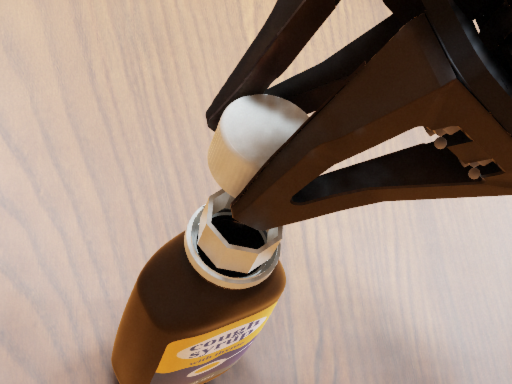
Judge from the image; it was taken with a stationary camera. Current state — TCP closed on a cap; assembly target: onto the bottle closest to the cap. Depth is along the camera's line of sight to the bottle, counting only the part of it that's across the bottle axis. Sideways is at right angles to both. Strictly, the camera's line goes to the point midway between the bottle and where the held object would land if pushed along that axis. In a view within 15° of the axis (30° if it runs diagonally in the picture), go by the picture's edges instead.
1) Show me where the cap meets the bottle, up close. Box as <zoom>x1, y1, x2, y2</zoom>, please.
<zoom>140, 50, 360, 270</zoom>
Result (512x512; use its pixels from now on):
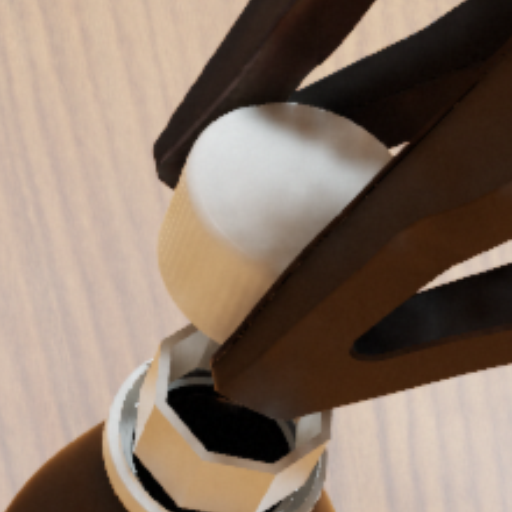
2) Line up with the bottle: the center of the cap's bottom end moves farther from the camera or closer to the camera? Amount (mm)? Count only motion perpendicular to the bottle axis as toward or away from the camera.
closer, 11.8 mm
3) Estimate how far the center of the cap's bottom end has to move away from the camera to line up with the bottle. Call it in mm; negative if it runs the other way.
-11.8
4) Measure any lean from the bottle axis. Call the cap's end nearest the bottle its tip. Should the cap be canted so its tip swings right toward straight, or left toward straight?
Left
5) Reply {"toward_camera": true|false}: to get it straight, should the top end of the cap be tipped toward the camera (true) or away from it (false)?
{"toward_camera": true}
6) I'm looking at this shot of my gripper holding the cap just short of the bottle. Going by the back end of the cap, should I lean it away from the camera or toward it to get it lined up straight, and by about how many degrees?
Toward the camera, 3°
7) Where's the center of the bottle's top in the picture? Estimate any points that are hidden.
x=245, y=389
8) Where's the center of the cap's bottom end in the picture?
x=272, y=267
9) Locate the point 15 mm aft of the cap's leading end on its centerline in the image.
x=304, y=192
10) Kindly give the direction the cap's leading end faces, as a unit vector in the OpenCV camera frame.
[-0.25, 0.58, 0.77]
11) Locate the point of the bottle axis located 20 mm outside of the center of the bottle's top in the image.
x=288, y=304
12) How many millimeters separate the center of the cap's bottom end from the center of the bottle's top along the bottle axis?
9.7 mm
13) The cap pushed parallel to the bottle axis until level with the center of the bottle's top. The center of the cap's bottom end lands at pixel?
x=252, y=309
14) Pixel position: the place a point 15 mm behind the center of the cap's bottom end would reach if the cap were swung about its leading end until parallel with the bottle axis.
x=305, y=198
